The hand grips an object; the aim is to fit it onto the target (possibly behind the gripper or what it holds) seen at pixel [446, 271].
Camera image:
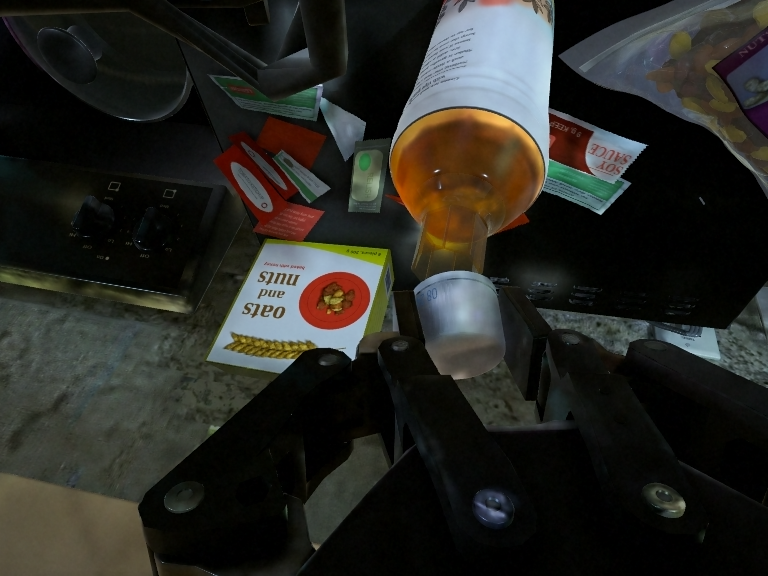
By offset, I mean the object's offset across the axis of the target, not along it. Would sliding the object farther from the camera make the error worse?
Yes
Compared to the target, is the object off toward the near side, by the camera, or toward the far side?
Toward the far side, 5.4 mm.
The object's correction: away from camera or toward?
Toward the camera.
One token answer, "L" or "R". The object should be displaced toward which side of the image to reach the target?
L
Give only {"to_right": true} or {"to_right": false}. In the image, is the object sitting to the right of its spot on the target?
{"to_right": true}
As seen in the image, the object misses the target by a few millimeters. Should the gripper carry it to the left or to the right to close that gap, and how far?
To the left, 3.9 mm
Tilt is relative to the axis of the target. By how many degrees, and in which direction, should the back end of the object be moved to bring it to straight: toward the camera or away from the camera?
2°, away from the camera
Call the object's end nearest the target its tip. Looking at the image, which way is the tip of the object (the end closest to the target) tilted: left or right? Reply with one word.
left
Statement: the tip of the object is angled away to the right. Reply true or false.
false
